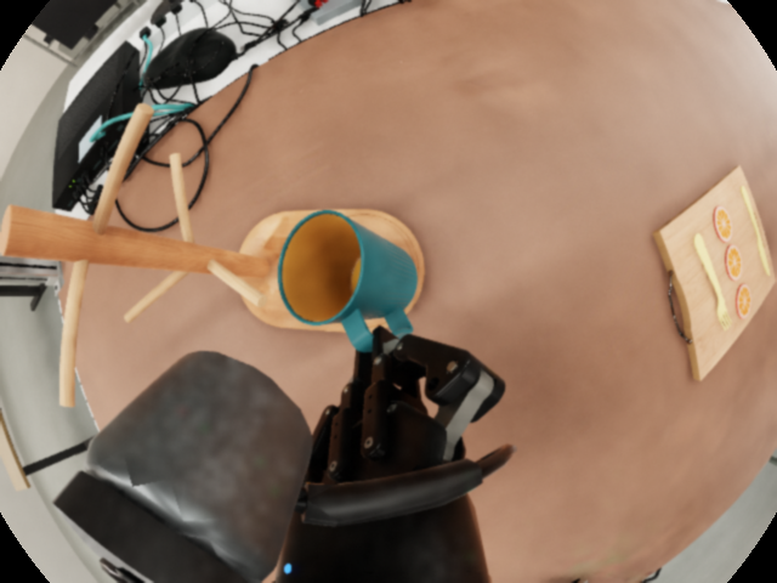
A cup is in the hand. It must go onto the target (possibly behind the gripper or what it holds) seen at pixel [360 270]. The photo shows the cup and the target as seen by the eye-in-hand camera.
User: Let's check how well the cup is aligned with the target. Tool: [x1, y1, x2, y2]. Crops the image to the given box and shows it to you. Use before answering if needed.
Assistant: [240, 110, 510, 380]
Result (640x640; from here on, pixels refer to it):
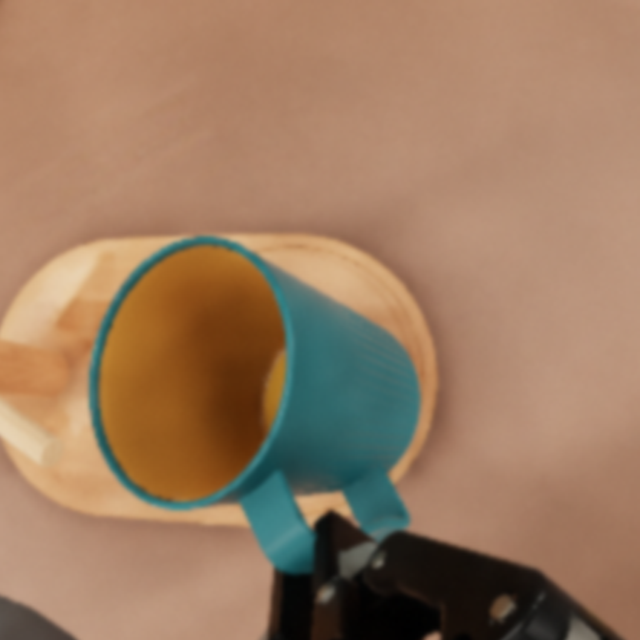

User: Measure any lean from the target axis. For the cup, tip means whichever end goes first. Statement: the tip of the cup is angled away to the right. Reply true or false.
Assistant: true

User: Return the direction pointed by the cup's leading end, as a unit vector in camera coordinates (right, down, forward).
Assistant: [0.49, 0.07, 0.87]

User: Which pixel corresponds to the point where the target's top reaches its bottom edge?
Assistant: (286, 516)

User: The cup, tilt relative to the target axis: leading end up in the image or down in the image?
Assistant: Down

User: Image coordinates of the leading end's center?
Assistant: (344, 404)

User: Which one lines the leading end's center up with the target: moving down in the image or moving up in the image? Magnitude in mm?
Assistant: 12.5 mm up

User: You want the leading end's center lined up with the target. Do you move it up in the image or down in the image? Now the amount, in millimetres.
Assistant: 12.5 mm up

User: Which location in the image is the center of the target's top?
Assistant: (286, 379)

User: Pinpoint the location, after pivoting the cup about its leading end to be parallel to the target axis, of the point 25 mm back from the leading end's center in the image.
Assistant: (336, 402)

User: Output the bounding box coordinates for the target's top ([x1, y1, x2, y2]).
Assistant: [158, 246, 423, 515]

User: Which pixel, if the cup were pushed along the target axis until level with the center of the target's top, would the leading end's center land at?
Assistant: (350, 407)
